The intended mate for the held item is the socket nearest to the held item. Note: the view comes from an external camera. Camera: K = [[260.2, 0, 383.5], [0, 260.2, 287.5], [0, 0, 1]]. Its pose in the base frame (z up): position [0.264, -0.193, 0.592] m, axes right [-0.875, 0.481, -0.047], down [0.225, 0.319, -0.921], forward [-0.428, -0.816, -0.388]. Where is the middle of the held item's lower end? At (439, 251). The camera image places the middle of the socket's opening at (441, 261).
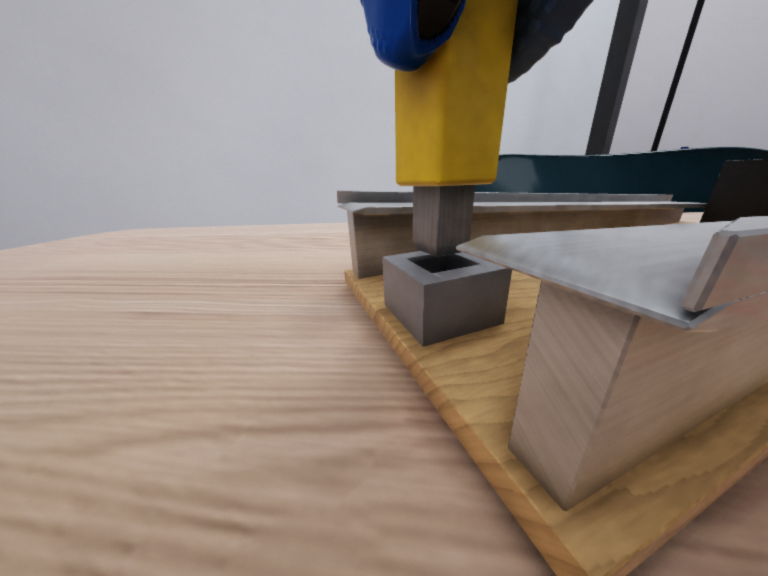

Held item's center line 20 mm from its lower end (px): (443, 178)
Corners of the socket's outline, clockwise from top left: (407, 258), (448, 252), (478, 263), (432, 272)
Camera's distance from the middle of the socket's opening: 8.1 cm
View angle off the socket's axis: 73°
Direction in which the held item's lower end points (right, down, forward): [0.03, 0.93, 0.38]
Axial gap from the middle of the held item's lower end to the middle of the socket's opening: 3.1 mm
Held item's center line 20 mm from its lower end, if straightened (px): (442, 178)
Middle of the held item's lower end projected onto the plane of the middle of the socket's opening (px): (439, 261)
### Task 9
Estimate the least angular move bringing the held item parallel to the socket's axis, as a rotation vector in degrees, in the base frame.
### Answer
[0, 1, 0]
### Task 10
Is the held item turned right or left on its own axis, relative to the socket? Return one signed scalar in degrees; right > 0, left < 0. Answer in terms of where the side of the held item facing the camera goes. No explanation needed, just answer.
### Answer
7
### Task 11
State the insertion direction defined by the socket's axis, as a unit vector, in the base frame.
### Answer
[0.00, 0.00, -1.00]
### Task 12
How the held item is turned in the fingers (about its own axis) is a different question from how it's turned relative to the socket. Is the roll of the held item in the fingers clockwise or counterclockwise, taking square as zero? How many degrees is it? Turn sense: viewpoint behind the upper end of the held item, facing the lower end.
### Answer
5° clockwise
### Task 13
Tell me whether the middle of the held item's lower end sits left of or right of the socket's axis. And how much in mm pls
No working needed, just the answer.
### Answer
0.5 mm left
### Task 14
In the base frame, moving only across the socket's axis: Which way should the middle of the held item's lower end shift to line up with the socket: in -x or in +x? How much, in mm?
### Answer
0.5 mm -x
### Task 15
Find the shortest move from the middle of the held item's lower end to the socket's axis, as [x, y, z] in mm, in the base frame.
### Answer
[-0.5, 0.3, 0.0]
